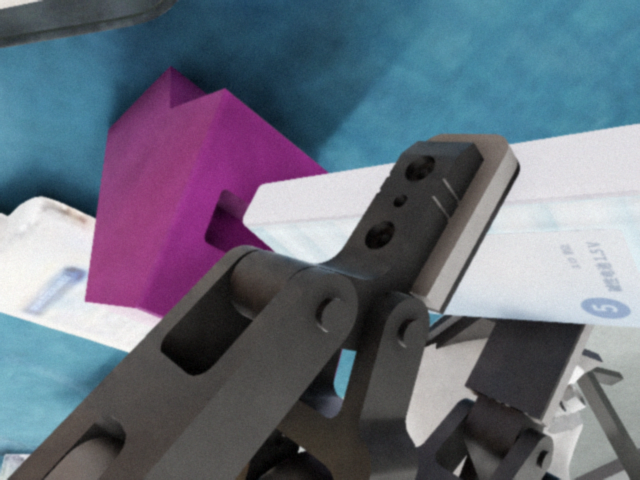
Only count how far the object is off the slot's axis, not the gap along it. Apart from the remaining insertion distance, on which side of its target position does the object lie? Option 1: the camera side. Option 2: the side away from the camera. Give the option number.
1
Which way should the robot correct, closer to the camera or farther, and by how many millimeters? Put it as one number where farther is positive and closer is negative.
+3.8 mm
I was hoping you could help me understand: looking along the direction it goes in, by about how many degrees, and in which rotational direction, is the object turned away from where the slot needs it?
9° clockwise
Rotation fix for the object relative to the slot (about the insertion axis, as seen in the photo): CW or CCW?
CCW
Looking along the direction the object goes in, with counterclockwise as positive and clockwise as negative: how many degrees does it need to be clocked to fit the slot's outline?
9°
